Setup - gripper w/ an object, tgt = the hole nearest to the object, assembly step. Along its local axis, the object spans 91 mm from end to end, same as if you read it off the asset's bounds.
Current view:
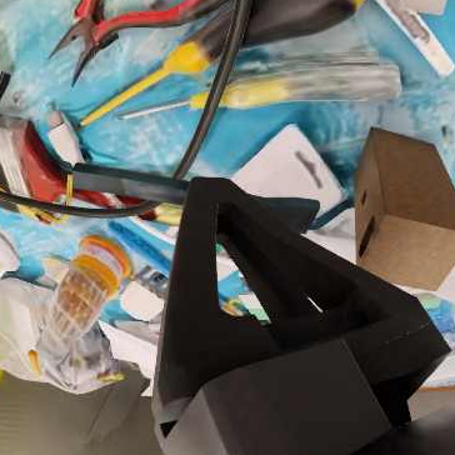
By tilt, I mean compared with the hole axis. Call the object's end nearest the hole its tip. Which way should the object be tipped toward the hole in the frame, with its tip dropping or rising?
dropping
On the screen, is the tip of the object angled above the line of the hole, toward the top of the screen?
Yes
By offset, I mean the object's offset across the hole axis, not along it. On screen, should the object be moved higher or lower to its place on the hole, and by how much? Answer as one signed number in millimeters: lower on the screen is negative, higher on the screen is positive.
-3 mm
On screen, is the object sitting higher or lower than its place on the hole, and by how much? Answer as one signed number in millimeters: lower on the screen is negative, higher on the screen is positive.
+3 mm
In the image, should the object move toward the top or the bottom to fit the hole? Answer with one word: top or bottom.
bottom
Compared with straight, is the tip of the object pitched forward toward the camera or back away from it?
The tip is pitched back away from the camera.
